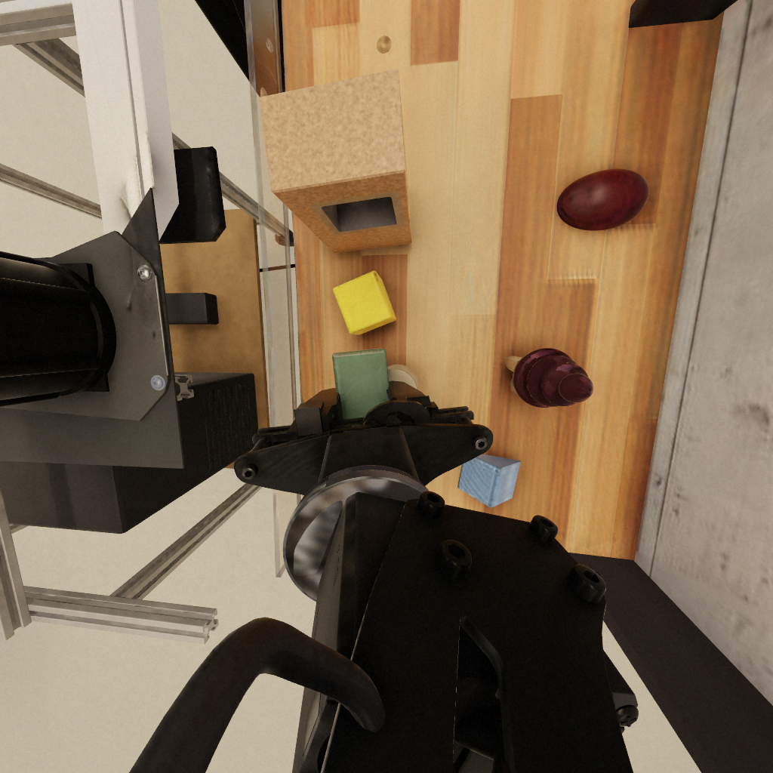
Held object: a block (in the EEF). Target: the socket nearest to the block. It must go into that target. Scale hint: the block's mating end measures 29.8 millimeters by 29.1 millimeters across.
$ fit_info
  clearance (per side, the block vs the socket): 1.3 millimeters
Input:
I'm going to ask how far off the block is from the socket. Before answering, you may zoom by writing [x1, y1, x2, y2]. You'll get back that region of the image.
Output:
[200, 100, 550, 450]
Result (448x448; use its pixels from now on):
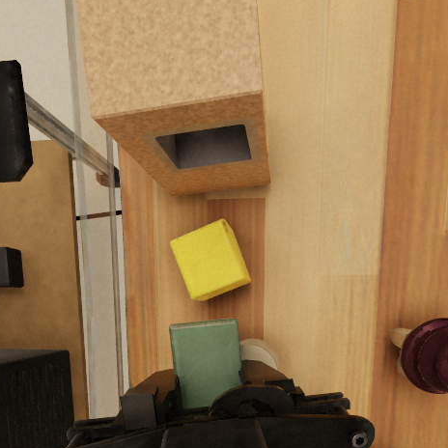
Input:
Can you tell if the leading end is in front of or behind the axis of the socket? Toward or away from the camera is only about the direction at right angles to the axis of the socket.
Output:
Behind
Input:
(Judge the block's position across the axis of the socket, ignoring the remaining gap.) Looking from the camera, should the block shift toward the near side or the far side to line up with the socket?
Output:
Near side
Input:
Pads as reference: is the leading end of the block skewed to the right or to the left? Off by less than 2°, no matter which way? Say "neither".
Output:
neither
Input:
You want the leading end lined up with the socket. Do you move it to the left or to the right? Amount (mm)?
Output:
7.9 mm right
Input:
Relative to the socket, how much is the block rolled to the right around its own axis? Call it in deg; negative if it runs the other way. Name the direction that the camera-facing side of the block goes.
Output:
9
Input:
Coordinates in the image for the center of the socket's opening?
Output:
(207, 149)
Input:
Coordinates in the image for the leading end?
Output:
(204, 320)
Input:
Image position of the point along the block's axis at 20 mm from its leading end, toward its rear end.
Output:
(209, 363)
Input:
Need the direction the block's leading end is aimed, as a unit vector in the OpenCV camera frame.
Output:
[-0.09, -0.99, -0.14]
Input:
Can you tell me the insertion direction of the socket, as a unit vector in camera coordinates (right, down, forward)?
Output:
[-0.08, -0.98, -0.15]
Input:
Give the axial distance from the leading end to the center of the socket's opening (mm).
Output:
66.5
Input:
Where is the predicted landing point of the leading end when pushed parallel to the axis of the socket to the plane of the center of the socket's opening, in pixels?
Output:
(189, 167)
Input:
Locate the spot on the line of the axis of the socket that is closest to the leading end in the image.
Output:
(222, 320)
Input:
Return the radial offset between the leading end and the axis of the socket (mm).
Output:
18.7
